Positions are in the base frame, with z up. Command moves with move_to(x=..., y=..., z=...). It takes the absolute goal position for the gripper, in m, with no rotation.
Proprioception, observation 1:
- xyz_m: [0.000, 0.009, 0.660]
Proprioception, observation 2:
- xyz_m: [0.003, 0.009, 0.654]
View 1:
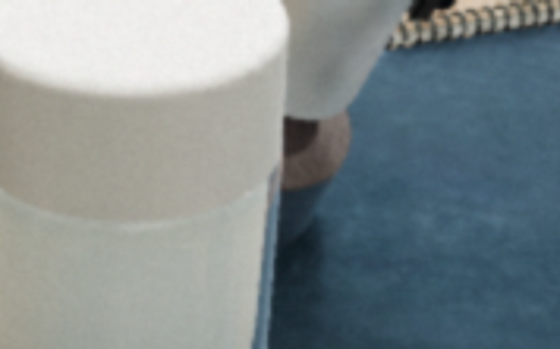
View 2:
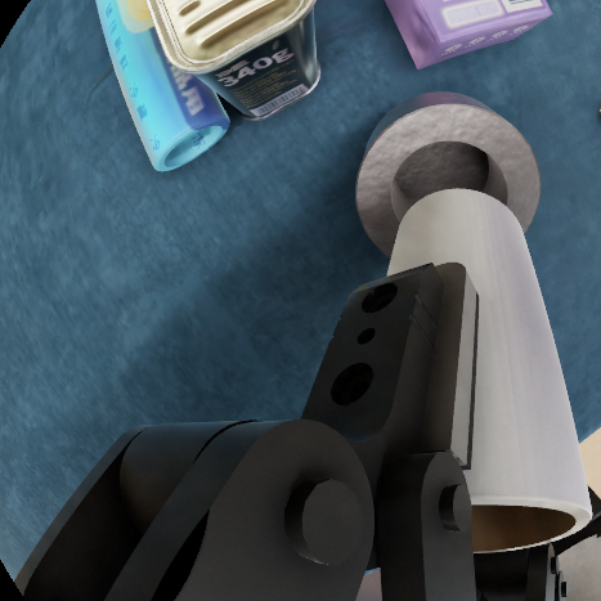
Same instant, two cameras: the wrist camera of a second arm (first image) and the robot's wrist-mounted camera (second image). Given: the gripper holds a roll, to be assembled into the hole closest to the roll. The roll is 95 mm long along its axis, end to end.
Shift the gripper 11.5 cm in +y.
move_to(x=0.003, y=0.124, z=0.654)

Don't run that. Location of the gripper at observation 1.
[0.000, 0.009, 0.660]
